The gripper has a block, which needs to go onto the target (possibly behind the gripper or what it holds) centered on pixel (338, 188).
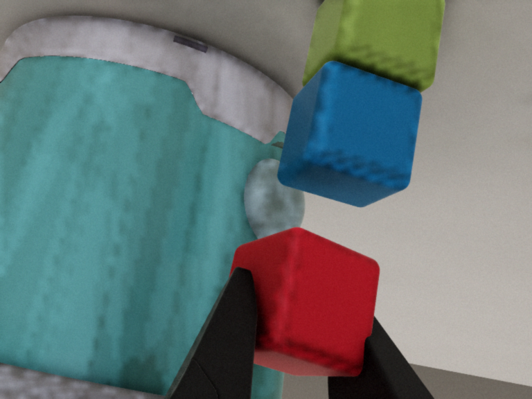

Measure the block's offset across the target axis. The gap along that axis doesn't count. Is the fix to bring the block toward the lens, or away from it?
Away from the lens, 4.9 mm.
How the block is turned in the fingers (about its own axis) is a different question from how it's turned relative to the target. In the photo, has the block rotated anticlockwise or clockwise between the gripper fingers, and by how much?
It has rotated 13° clockwise between the fingers.
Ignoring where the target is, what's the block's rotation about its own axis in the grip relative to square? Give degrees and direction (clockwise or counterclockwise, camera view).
13° clockwise
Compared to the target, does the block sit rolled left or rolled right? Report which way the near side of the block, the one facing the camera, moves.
right
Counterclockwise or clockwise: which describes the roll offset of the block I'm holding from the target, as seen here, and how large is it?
Clockwise, 14°.
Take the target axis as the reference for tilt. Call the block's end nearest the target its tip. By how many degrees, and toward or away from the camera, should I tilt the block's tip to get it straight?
7 degrees, toward the camera.
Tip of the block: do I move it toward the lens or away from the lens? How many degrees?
Toward the lens, 7°
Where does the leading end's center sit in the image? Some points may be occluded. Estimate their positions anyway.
(306,251)
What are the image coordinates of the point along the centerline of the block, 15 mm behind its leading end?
(295,314)
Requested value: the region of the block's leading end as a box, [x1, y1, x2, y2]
[234, 221, 384, 274]
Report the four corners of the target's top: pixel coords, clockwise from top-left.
(275,185), (309,160), (409,191), (362,210)
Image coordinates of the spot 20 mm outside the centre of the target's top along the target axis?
(324,267)
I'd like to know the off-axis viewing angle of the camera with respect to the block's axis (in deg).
71 degrees
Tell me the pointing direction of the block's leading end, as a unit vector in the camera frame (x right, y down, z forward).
[0.20, -0.90, 0.38]
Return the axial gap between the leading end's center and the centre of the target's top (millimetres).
18.0 mm
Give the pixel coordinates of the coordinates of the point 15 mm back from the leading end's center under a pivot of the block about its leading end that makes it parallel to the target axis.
(294,315)
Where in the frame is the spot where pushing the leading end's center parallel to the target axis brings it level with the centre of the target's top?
(320,178)
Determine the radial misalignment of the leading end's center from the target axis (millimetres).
6.8 mm
